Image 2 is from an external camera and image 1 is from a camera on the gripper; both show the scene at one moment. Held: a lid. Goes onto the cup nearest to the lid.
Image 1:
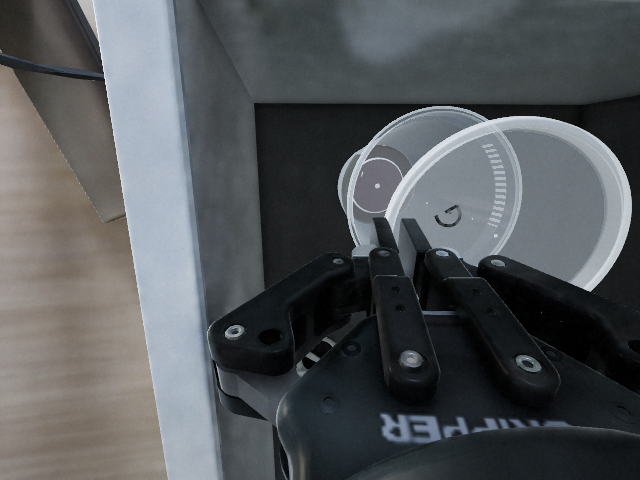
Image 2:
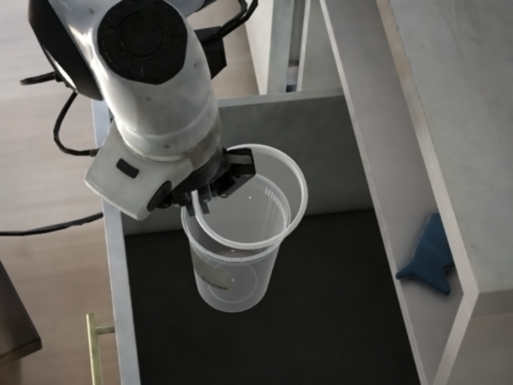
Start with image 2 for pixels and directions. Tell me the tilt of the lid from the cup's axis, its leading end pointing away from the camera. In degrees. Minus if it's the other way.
11.0
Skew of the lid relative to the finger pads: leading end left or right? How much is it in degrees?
Hard to tell from this view: somewhere between 16.0° left and 12.0° right. I'd look again from closer, or from another side.
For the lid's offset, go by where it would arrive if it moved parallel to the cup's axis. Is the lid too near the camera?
Yes
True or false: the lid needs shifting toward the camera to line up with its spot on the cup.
False
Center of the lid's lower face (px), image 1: [495, 234]
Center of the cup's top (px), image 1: [437, 203]
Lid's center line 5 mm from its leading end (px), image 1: [499, 238]
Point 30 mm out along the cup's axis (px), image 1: [461, 210]
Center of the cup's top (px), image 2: [236, 213]
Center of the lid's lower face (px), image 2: [250, 197]
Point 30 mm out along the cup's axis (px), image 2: [236, 197]
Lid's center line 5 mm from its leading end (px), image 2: [249, 195]
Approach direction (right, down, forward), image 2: [-0.04, 0.58, 0.81]
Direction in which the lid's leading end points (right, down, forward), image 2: [0.08, 0.42, 0.91]
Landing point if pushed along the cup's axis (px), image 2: [248, 221]
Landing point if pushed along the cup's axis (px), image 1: [453, 219]
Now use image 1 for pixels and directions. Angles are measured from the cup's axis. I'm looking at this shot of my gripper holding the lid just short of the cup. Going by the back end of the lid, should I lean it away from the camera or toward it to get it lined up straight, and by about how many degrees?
Away from the camera, 4.9°
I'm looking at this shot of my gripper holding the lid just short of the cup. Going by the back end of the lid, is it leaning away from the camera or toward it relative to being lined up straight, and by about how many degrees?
Toward the camera, 4.9°
